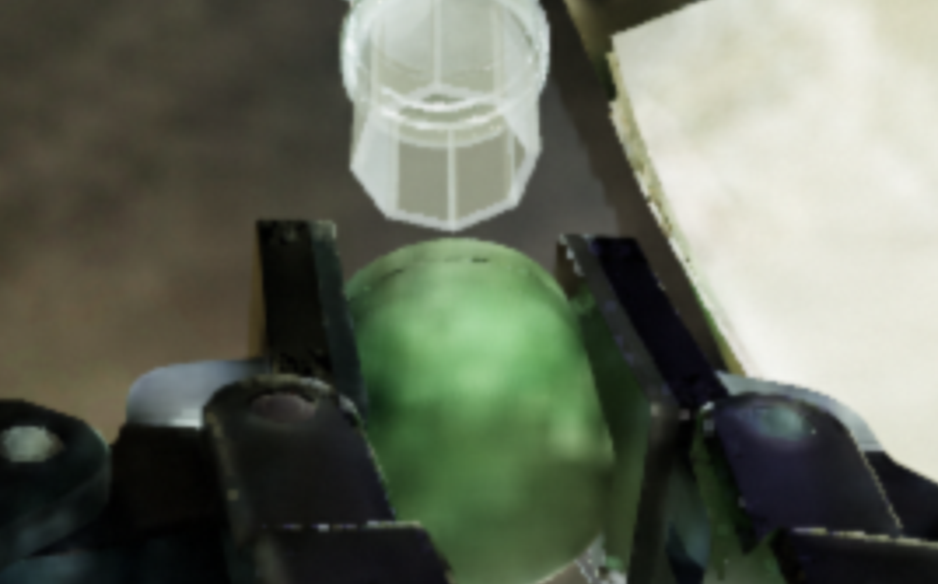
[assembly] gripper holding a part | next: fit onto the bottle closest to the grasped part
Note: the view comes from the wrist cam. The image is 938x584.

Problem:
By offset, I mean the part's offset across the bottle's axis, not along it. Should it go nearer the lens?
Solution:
No
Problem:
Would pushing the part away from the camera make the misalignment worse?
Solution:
No
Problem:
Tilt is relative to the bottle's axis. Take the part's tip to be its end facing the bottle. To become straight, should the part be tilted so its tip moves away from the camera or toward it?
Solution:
It should be tilted so its tip moves toward the camera.
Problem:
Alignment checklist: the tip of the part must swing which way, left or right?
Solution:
right
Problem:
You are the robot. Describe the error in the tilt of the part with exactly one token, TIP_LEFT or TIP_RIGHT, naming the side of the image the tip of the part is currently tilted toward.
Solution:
TIP_LEFT
